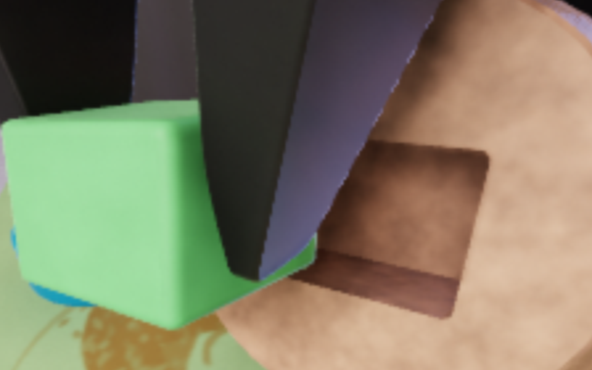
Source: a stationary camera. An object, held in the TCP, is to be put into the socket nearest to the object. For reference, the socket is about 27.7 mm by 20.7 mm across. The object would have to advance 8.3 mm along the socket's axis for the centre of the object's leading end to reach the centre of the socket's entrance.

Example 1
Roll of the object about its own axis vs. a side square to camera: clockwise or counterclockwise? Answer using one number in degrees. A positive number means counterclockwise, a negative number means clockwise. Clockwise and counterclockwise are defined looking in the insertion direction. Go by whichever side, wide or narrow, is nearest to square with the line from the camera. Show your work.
Across its leading end, its midline runs from [230, 247] to [230, 98]
Square to the camera, that would run from [246, 248] to [213, 101]
So it's rolled about 16° clockwise
Answer: -16
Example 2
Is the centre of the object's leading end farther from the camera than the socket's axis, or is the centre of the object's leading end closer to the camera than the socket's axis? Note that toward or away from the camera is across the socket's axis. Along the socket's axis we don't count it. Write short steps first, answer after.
Leading end at [230, 176], socket at [353, 220]
Gap along the axis ≈ 8.3 mm
Pushed straight in, it lands at [262, 167]
Its miss has a component of 69.0 px farther from the camera
Scale that way ≈ 6.86 px/mm
Offset = 69.0 / 6.86 = 10.1 mm
Answer: farther
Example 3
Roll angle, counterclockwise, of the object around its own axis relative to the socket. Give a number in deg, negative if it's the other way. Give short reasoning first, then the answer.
Across its leading end, its midline runs from [230, 247] to [230, 98]
Matched to the socket, that would run from [226, 246] to [235, 98]
So it's rolled about 4° counterclockwise
Answer: 4
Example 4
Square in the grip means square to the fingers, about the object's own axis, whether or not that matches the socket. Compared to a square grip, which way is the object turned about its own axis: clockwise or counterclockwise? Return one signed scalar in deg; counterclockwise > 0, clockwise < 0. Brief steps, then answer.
Across its leading end, its midline runs from [230, 247] to [230, 98]
Square in the fingers, that would run from [224, 246] to [237, 98]
So it's rolled about 6° counterclockwise
Answer: 6
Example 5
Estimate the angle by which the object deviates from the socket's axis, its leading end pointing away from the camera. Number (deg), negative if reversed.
-3
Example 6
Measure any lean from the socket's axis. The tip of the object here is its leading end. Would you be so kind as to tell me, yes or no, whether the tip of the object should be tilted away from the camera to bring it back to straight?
Yes
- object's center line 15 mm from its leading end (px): [153, 197]
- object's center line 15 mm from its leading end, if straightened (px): [158, 195]
